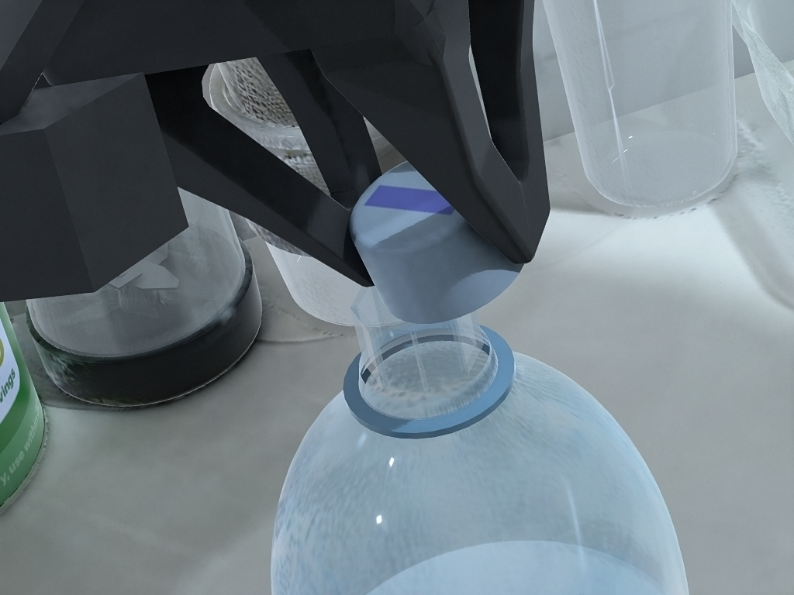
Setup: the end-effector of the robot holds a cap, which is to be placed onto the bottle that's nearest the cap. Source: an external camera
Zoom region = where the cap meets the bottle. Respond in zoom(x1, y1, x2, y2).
zoom(240, 80, 650, 490)
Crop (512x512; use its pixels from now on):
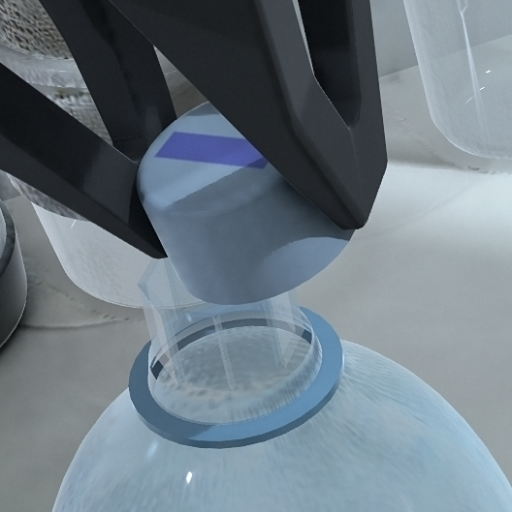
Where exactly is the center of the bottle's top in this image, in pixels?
x=213, y=271
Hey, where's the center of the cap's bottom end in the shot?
x=267, y=236
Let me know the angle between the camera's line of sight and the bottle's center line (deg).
53 deg
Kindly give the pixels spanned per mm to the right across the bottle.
6.8
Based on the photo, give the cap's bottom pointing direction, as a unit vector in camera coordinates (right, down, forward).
[0.38, 0.72, 0.57]
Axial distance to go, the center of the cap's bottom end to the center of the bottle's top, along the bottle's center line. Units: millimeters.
7 mm
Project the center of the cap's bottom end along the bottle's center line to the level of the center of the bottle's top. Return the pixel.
x=275, y=274
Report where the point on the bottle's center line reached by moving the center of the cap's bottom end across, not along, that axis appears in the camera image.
x=204, y=234
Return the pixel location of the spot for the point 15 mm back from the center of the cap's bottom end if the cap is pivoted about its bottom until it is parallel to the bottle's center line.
x=250, y=154
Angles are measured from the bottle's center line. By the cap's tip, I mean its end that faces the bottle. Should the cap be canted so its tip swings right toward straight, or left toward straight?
Left
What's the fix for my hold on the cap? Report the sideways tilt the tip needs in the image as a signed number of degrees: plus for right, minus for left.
-12°
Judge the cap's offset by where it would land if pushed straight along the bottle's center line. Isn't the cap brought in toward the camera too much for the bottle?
Yes
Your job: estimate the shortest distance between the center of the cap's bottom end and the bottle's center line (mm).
10 mm
